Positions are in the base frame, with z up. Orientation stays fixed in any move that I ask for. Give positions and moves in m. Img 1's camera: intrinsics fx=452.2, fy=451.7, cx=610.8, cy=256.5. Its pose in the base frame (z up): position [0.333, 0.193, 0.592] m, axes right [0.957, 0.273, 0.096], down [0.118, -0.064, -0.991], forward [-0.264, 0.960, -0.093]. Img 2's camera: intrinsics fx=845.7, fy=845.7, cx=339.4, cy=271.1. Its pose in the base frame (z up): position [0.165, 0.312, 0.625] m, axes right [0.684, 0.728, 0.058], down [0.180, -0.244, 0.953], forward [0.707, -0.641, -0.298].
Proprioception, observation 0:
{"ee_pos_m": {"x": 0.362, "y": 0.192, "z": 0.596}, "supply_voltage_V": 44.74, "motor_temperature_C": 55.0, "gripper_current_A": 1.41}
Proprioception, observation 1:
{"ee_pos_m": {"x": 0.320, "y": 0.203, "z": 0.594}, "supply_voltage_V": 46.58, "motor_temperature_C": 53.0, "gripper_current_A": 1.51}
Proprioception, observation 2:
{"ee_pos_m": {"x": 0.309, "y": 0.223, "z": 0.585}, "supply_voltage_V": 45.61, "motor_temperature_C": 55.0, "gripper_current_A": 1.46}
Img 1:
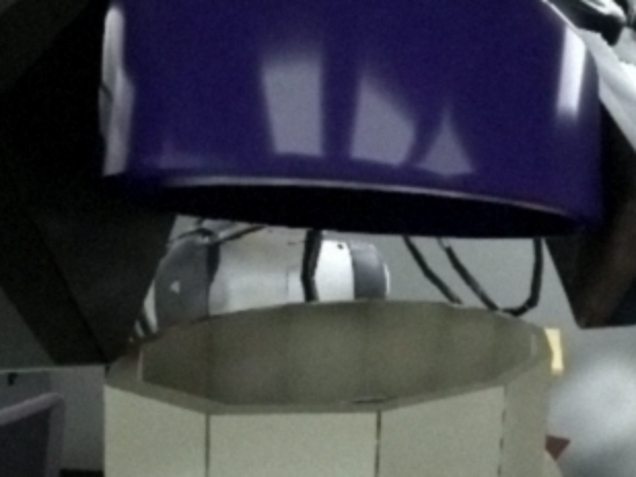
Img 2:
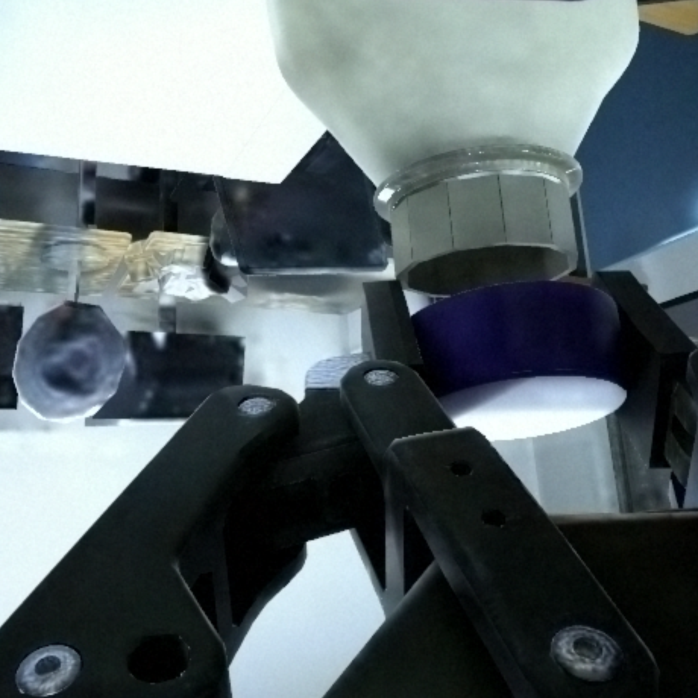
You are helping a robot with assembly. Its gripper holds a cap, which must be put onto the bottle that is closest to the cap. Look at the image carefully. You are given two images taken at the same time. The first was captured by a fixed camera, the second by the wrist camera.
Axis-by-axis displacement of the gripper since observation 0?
{"x": -0.053, "y": 0.031, "z": -0.011}
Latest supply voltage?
45.61 V
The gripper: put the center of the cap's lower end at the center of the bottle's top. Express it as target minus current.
{"x": -0.001, "y": -0.002, "z": -0.011}
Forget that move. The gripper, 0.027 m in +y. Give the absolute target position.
{"x": 0.309, "y": 0.250, "z": 0.585}
